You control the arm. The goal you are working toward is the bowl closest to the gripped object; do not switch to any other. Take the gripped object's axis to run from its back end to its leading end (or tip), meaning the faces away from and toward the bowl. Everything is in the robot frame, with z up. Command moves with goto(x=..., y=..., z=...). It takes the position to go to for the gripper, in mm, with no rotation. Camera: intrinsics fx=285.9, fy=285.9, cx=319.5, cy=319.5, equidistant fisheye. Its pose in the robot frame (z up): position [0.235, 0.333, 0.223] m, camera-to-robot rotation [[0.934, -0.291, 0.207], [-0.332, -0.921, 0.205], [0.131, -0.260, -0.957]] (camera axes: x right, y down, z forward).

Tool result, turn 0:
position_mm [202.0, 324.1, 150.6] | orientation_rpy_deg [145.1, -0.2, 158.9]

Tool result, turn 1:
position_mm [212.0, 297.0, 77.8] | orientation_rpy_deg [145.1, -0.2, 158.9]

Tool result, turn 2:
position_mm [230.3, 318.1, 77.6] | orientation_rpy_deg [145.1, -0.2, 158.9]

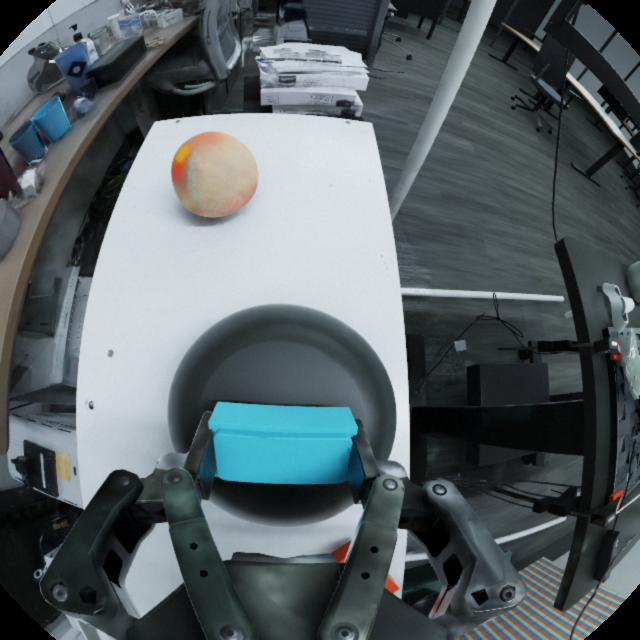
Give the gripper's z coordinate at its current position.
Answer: 77.6
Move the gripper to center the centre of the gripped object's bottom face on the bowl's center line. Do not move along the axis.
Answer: goto(x=231.2, y=322.0, z=77.6)
